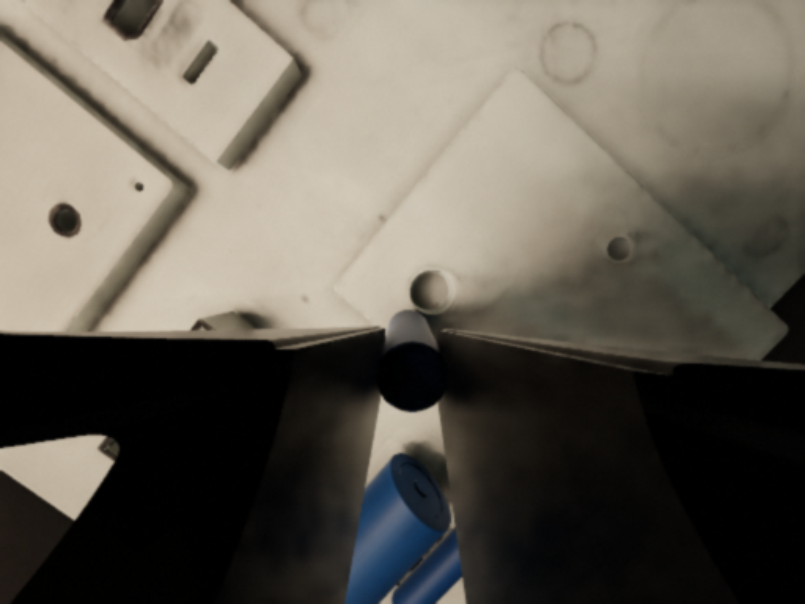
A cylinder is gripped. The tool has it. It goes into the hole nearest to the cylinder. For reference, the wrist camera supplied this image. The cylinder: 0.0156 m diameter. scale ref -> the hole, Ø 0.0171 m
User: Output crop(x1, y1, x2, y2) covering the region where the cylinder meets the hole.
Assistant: crop(320, 210, 520, 410)
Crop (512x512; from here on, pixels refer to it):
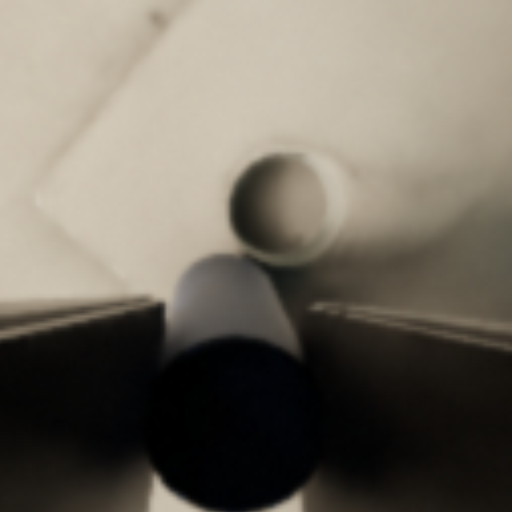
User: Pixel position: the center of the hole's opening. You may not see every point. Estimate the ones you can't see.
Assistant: (286, 209)
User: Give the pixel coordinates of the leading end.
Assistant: (223, 303)
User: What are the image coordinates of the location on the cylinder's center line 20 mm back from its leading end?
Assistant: (226, 338)
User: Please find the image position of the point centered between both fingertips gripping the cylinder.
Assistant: (223, 335)
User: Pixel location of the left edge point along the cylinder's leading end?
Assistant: (172, 303)
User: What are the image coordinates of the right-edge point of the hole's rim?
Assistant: (343, 209)
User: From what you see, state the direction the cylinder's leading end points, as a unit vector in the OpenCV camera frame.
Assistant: [0.00, -0.11, 0.99]
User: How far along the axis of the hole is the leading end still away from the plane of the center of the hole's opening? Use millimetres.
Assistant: Unclear from nearly end-on: probably 0 to 7 mm. A side view would help.
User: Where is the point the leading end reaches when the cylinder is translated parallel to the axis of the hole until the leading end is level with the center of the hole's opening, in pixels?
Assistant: (223, 302)
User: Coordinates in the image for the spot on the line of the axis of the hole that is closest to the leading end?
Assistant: (287, 210)
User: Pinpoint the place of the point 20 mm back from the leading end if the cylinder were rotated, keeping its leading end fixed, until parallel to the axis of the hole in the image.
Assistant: (228, 336)
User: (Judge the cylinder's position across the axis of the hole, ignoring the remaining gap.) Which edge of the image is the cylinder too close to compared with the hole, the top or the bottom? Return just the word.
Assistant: bottom
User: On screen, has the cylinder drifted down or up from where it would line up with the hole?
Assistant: Down
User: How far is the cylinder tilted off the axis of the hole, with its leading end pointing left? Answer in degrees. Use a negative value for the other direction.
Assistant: -1
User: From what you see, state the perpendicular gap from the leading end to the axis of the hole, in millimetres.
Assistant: 17
